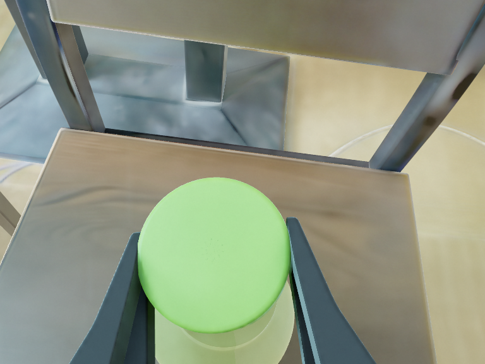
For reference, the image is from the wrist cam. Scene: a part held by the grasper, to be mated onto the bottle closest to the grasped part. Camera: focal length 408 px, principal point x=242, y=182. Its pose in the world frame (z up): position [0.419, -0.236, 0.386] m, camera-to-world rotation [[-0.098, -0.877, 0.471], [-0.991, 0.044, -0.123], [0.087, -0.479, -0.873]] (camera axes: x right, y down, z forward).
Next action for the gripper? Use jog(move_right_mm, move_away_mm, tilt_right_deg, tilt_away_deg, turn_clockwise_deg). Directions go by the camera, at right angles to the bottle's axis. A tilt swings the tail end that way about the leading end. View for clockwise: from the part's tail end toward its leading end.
jog(3.0, -6.2, 8, 11, 0)
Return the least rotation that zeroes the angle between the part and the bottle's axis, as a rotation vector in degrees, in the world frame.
[10, 9, 0]
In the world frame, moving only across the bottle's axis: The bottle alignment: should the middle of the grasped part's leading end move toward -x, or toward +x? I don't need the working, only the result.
-x
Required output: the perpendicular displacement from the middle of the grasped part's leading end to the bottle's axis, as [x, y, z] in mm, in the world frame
[-6.7, -1.4, 0.0]
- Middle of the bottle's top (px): x=224, y=289
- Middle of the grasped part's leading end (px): x=221, y=260
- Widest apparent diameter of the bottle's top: 110 px
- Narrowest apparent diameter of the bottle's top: 108 px
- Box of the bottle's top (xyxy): [169, 237, 278, 347]
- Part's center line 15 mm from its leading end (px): x=215, y=253
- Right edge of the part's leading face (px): x=288, y=269
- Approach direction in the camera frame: [-0.09, 0.48, 0.87]
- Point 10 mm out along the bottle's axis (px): x=225, y=282
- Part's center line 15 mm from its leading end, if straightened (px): x=223, y=245
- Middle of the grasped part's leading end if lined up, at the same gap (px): x=226, y=278
